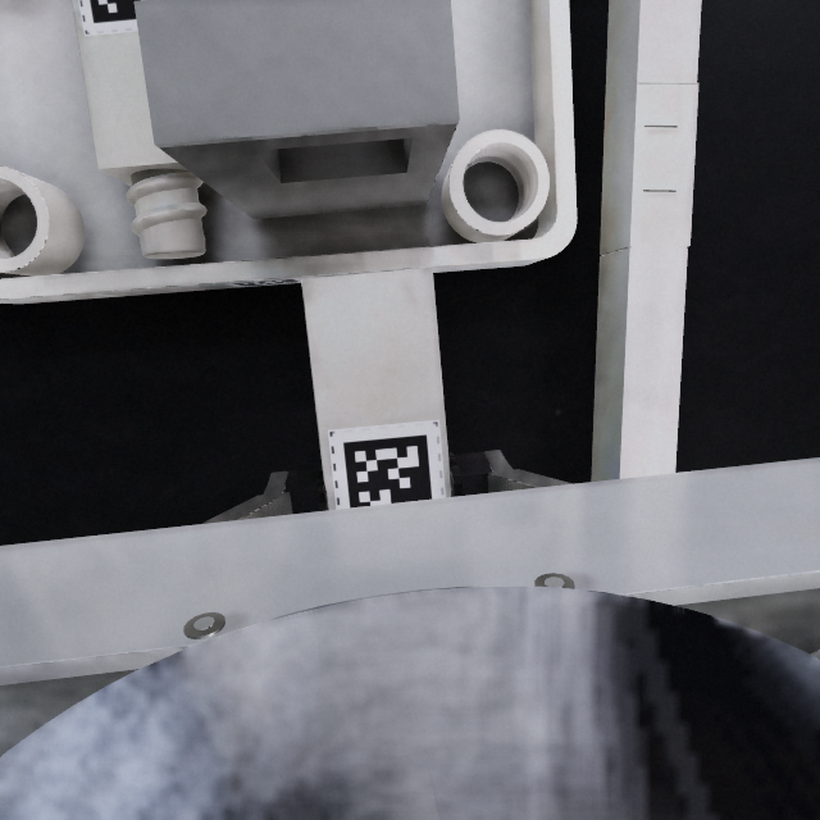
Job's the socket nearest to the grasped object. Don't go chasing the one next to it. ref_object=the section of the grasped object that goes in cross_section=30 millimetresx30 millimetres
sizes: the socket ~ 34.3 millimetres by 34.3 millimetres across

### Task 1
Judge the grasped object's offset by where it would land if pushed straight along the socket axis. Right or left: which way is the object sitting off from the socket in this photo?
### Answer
right
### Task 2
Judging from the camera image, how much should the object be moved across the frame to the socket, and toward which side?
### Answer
4.2 mm toward the left
